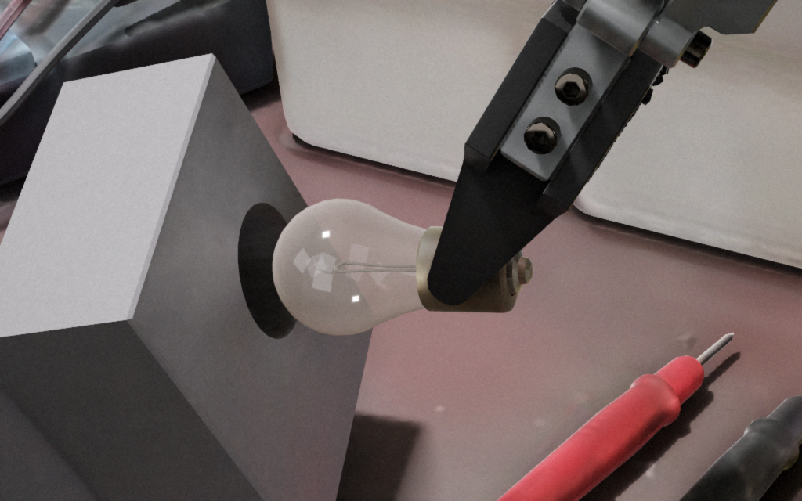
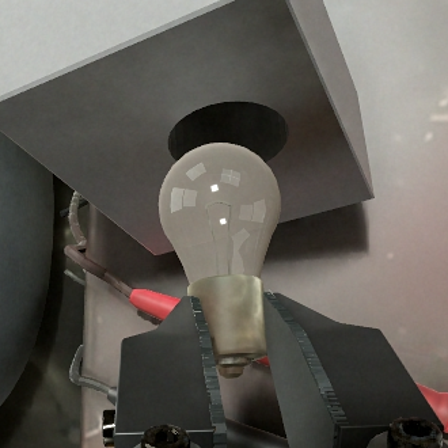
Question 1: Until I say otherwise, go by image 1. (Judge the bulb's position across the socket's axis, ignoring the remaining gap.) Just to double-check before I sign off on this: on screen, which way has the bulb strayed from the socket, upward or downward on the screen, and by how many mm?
Upward, 0.7 mm
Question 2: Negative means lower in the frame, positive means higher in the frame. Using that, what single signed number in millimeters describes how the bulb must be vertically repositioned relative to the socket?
-0.7 mm
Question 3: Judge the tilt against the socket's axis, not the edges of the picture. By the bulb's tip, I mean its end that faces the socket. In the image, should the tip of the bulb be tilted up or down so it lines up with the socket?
down
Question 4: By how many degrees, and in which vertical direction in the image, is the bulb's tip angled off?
9° up
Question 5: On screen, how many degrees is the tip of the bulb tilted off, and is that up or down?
9°, up
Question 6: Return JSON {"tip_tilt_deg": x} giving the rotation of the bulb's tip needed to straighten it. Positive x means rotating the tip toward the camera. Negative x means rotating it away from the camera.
{"tip_tilt_deg": -4}
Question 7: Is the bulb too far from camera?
No
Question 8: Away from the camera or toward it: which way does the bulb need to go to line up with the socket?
away
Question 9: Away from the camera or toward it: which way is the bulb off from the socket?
toward
